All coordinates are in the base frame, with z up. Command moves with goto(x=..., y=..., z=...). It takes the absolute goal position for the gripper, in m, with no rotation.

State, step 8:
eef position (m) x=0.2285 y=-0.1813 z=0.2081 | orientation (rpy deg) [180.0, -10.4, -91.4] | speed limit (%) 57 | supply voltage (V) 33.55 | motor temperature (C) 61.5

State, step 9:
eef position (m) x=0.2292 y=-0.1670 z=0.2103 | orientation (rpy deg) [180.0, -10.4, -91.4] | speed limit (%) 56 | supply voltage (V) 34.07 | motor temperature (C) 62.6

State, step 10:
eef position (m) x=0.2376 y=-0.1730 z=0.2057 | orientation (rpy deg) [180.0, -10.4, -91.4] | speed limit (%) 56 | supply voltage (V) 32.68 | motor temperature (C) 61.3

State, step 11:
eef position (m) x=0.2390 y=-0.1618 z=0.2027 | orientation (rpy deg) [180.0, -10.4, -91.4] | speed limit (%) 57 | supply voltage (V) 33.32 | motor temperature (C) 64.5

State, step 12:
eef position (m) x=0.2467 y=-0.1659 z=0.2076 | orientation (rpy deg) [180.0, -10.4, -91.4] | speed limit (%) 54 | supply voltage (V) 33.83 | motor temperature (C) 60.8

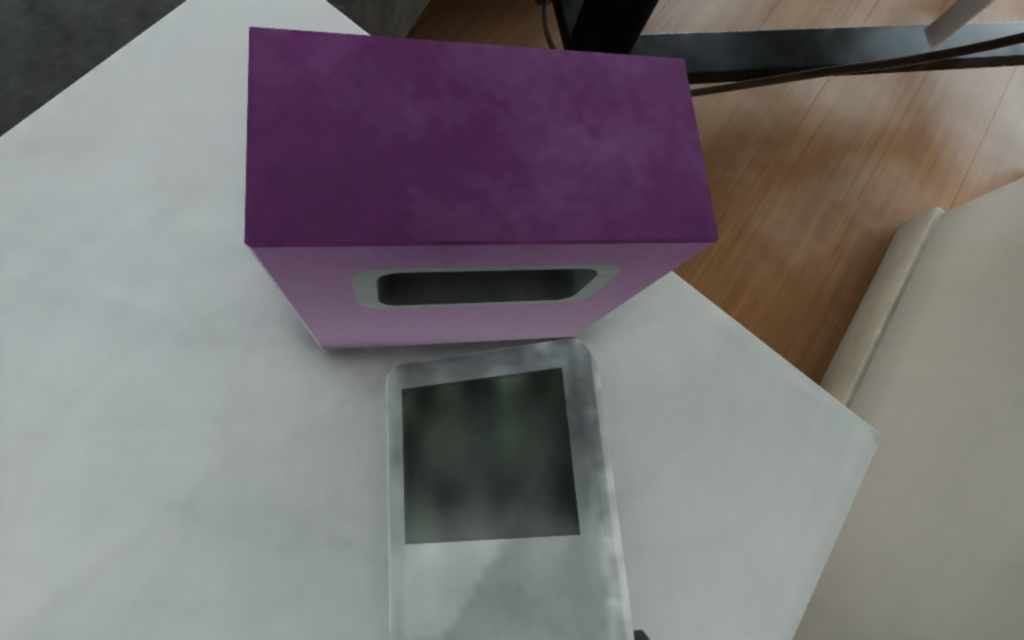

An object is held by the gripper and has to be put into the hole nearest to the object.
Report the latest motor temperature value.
60.8 C
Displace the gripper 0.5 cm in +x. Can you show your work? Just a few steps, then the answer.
Now at x=0.2467 y=-0.1659 z=0.2076
Move by x=0.0050 y=0.0000 z=0.0000
x: 0.2467 + 0.0050 = 0.2517
y: -0.1659 + 0.0000 = -0.1659
z: 0.2076 + 0.0000 = 0.2076
=> goto(x=0.2517, y=-0.1659, z=0.2076)
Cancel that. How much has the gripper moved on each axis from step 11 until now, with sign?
x=0.0077 y=-0.0041 z=0.0049
